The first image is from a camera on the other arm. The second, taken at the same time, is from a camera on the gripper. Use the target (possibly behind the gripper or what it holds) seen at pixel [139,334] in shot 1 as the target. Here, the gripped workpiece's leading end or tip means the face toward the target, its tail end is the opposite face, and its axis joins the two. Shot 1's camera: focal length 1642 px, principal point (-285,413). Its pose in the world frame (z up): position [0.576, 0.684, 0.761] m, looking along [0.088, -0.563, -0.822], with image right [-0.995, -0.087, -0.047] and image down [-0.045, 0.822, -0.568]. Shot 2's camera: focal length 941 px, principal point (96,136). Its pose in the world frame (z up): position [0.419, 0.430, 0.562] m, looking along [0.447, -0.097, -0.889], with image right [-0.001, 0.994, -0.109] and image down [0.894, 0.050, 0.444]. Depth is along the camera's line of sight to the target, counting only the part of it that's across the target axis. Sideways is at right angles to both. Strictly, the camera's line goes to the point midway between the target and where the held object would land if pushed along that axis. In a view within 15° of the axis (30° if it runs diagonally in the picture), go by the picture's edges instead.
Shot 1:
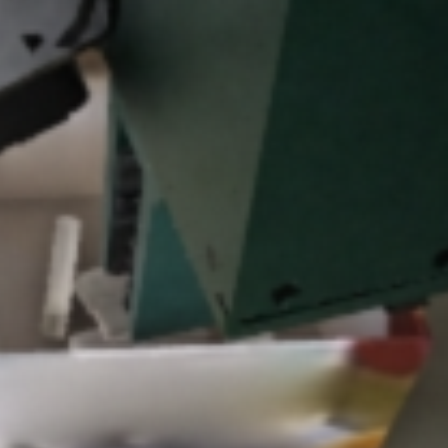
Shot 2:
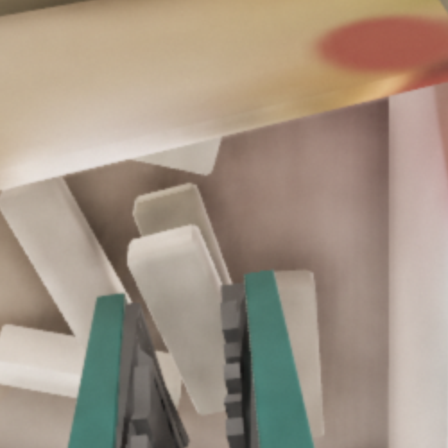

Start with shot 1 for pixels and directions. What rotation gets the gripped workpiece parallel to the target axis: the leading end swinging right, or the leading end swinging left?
Left
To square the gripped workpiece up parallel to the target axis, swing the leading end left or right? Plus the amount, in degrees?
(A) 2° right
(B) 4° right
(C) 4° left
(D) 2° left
C
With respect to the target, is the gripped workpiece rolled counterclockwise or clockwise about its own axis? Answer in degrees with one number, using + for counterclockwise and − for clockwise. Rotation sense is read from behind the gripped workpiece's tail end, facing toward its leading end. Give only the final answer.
+1
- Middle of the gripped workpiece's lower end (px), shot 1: (163,308)
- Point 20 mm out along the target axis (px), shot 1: (153,282)
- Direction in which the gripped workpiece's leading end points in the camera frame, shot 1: [0.13, 0.55, 0.82]
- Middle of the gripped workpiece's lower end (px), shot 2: (197,311)
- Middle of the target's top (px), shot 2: (193,287)
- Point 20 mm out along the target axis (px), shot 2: (191,369)
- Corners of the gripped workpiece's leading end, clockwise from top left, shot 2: (127,238), (196,220), (262,378), (199,391)
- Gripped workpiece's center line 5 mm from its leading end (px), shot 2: (197,334)
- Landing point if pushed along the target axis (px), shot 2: (198,268)
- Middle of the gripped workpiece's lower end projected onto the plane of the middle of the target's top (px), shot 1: (155,336)
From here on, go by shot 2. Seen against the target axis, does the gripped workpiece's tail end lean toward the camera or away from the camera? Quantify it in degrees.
5° away
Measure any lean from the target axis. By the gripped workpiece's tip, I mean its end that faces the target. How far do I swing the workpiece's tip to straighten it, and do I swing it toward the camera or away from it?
5°, away from the camera
